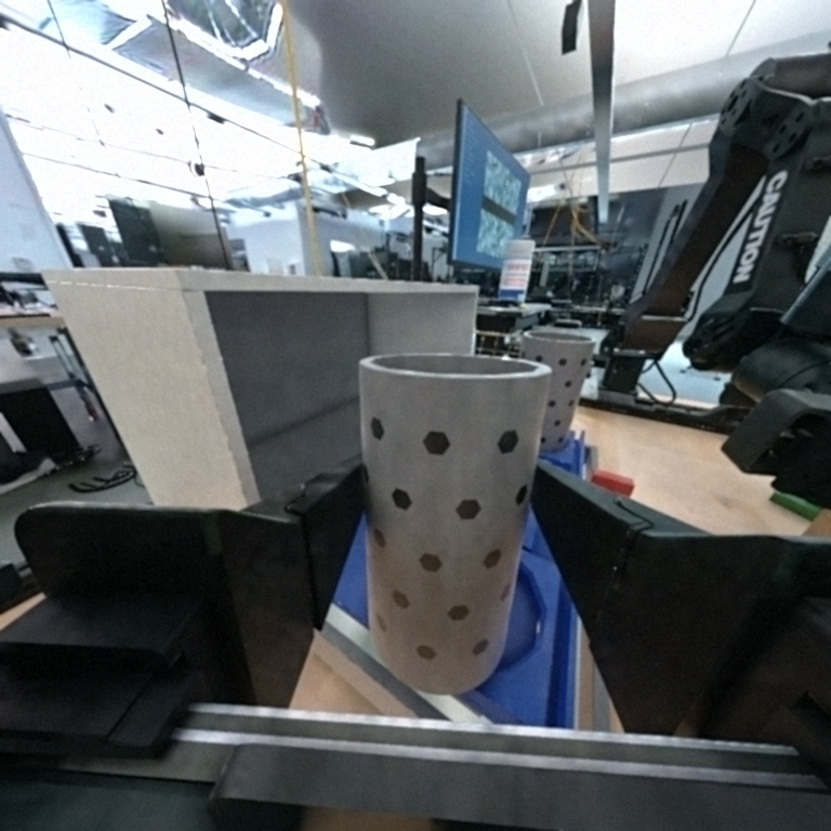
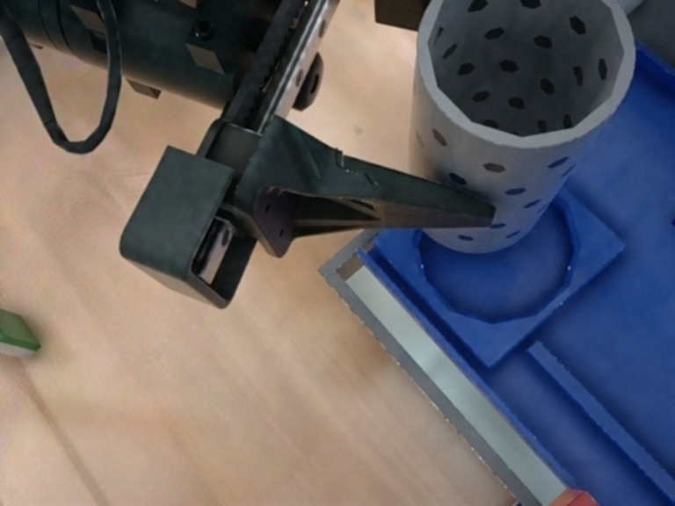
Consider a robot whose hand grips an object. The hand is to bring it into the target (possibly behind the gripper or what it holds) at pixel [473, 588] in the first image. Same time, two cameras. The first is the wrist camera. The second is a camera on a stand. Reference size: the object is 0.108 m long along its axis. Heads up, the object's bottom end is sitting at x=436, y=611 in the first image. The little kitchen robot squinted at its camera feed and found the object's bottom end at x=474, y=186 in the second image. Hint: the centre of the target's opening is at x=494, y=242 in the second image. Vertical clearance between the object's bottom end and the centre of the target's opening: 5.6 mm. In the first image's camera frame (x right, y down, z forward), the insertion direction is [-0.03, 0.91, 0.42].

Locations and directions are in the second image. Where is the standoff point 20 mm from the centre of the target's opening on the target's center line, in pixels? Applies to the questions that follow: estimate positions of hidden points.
x=495, y=227
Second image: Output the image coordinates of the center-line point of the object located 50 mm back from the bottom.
x=492, y=136
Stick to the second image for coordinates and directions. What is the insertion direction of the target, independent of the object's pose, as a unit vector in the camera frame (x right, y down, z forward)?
[0.19, 0.29, 0.94]
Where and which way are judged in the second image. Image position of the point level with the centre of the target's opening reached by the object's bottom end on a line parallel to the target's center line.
x=474, y=190
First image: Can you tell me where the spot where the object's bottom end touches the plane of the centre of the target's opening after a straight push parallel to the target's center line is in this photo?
x=435, y=619
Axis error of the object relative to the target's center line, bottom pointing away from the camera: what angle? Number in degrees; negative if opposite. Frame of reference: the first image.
-7
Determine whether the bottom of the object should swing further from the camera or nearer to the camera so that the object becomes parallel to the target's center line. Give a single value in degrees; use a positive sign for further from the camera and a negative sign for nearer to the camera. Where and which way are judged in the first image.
7
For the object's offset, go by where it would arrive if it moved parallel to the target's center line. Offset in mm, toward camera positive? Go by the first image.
19 mm
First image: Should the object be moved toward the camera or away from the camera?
away from the camera
